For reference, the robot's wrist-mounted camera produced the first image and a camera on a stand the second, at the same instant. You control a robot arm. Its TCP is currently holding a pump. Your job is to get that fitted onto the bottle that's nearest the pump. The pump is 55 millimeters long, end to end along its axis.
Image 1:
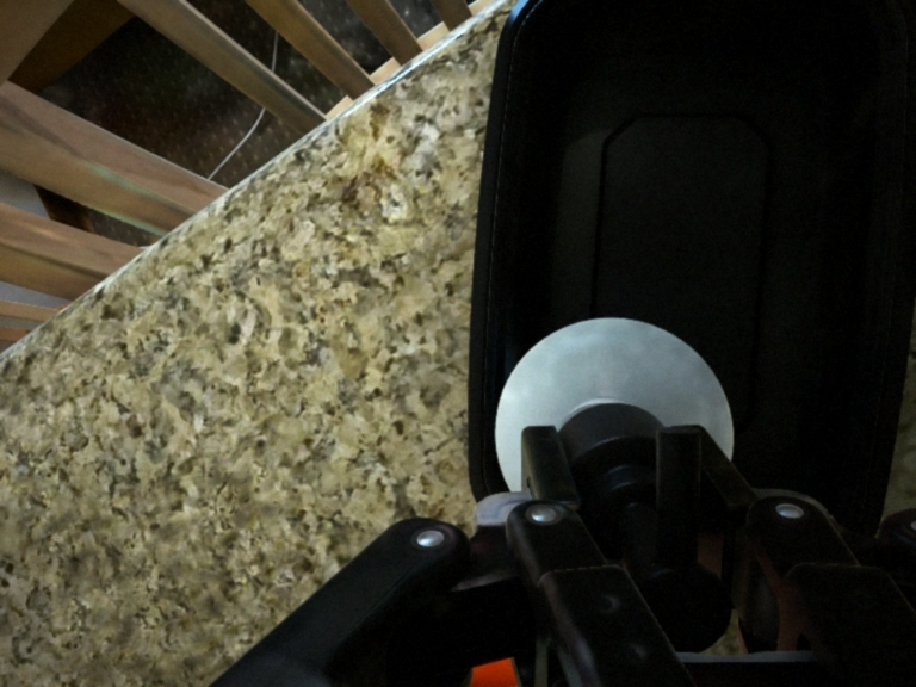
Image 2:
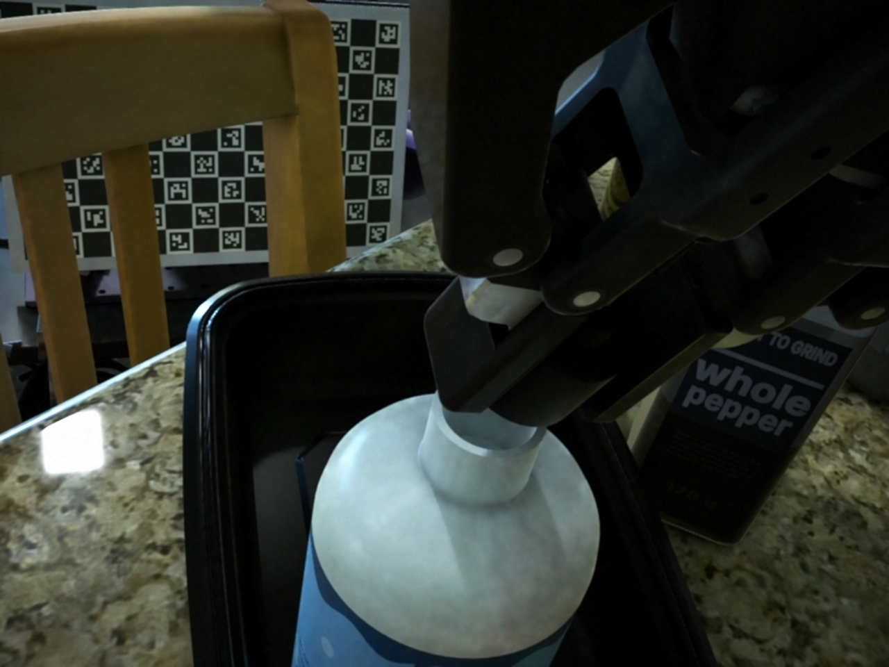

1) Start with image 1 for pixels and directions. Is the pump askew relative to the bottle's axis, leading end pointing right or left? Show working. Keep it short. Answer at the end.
Leading end at [610, 460]
50 mm back along its center line: [671, 597]
If it were straight, that would be at [595, 507]
The difference has a component of 76.3 px right
At about 6.53 px/mm, that's 76.3 / 6.53 = 11.7 mm
Its back end leans asin(11.7 / 50) = 14° that way, so its leading end points left
So: left

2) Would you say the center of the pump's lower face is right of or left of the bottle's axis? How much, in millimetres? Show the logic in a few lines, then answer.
Leading end at [610, 460], bottle at [601, 453]
Gap along the axis ≈ 12.8 mm
Pushed straight on, it lands at [613, 452]
Its miss has a component of 11.9 px right
Scale that way ≈ 4.29 px/mm
Offset = 11.9 / 4.29 = 2.8 mm
So: right, 2.8 mm

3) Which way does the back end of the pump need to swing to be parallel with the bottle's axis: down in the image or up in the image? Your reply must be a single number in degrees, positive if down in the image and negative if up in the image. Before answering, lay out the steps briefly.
Leading end at [610, 460]
50 mm back along its center line: [671, 597]
If it were straight, that would be at [595, 507]
The difference has a component of 90.8 px down in the image
At about 6.36 px/mm, that's 90.8 / 6.36 = 14.3 mm
Its back end leans asin(14.3 / 50) = 17° that way, so its leading end points up in the image
So: -17
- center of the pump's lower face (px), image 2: [515, 365]
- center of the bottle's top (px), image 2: [490, 412]
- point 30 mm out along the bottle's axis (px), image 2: [523, 301]
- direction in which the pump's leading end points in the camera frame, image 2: [-0.47, 0.51, 0.72]
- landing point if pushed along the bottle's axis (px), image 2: [501, 409]
